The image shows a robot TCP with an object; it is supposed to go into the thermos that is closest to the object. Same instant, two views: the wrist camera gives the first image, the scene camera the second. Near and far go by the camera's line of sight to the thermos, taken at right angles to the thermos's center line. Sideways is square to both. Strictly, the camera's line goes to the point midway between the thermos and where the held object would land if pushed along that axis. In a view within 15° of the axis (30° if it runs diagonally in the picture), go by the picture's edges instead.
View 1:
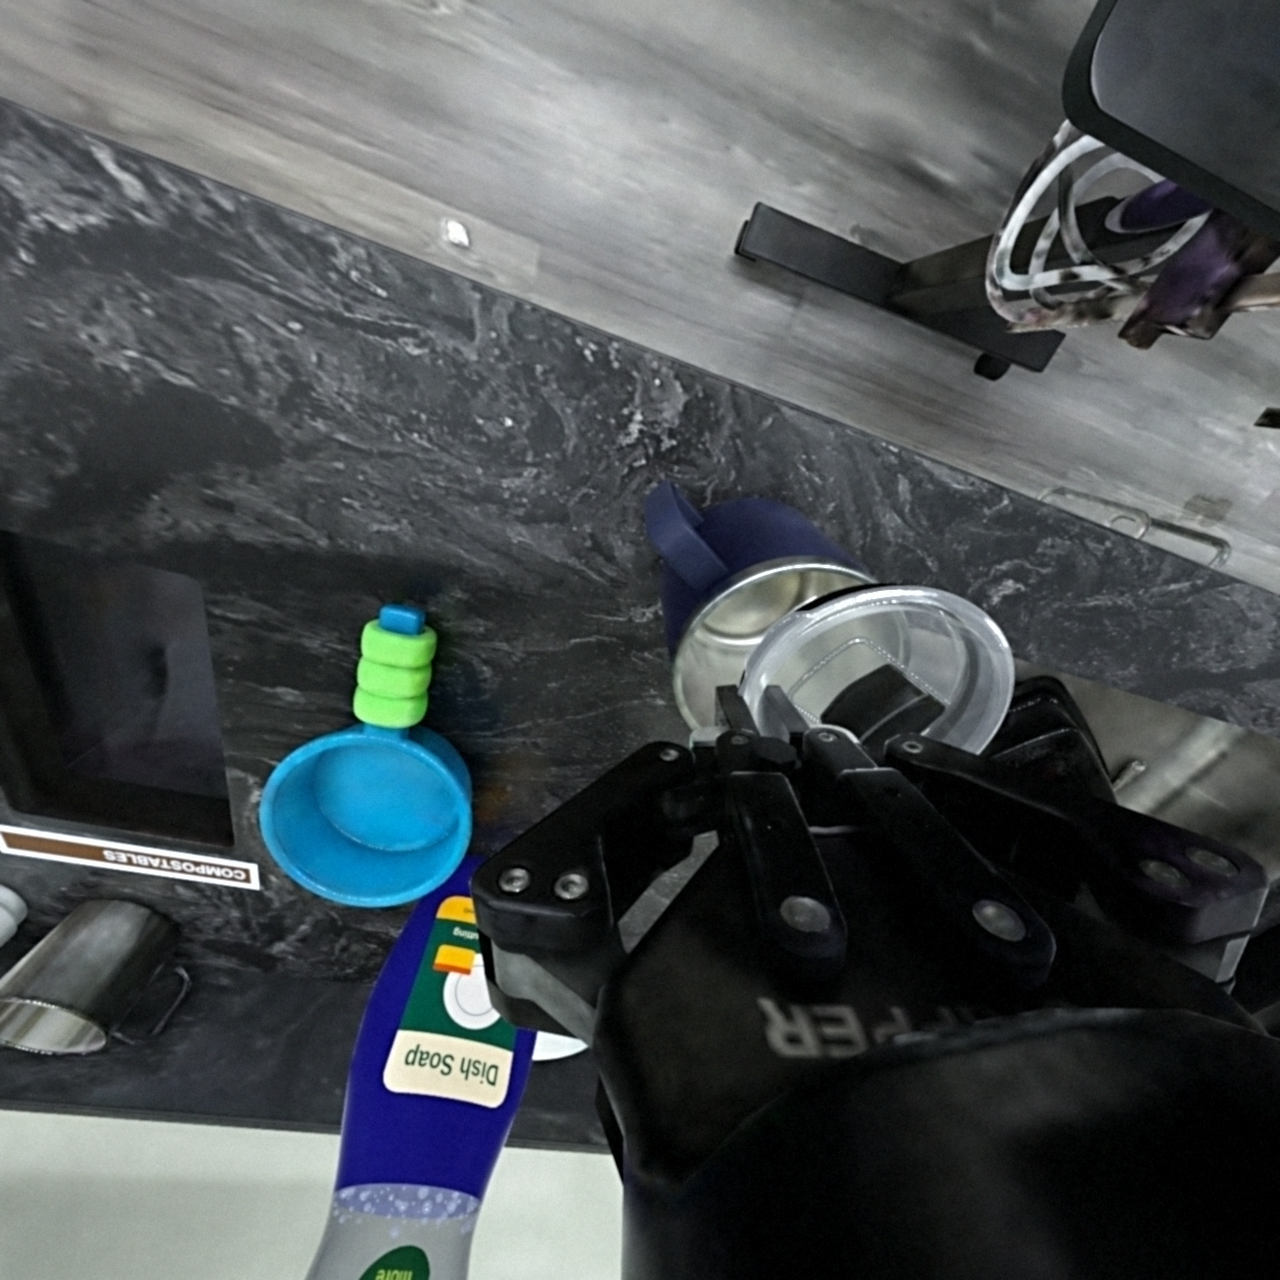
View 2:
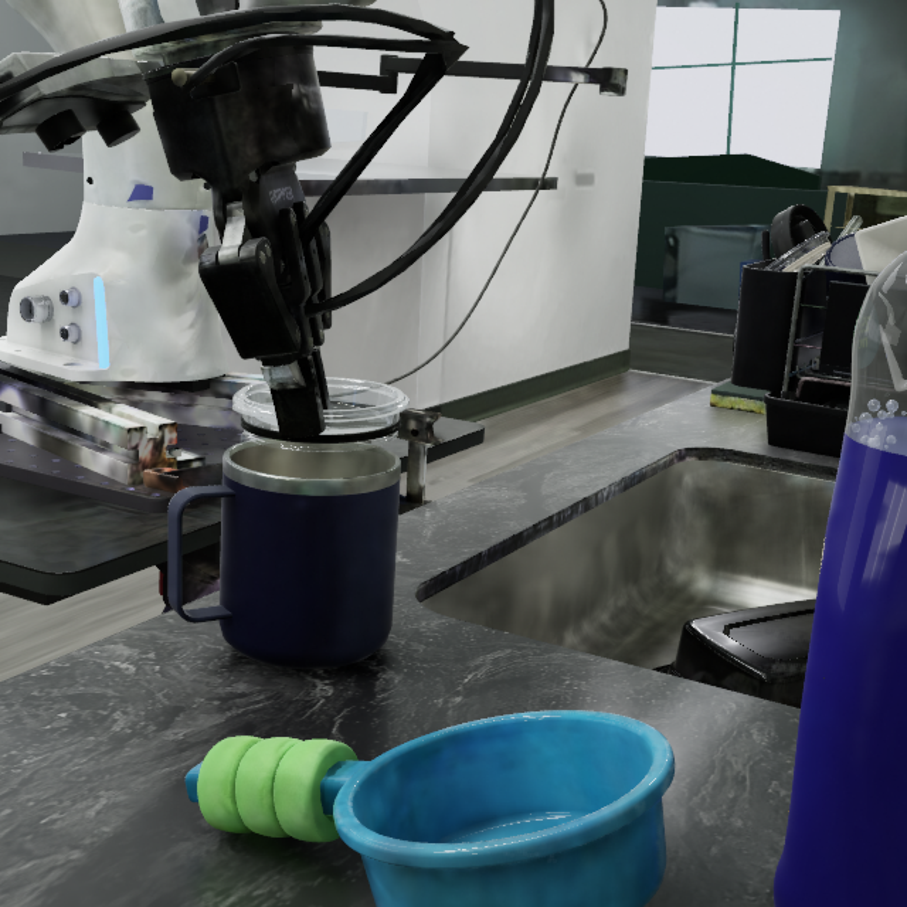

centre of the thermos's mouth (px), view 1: (791,675)
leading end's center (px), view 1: (847,681)
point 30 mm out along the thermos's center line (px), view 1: (818,727)
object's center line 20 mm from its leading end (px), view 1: (870,715)
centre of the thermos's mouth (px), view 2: (312,456)
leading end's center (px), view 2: (321,435)
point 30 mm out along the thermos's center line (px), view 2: (315,398)
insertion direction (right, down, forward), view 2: [-0.06, 0.97, 0.24]
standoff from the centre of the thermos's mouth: 6.7 mm
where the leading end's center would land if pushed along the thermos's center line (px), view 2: (320,448)
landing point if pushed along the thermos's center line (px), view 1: (840,671)
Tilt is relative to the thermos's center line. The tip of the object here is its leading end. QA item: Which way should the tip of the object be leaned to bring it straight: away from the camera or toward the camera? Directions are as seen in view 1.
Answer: The tip should be leaned 2° toward the camera.
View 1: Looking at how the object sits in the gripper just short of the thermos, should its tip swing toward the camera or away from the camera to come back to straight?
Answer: Its tip should swing 2° toward the camera.
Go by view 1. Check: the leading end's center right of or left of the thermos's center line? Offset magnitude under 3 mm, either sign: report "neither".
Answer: right
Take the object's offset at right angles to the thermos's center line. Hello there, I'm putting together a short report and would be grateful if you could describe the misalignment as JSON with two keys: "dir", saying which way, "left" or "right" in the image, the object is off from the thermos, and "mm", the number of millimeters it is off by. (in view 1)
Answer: {"dir": "right", "mm": 16.0}
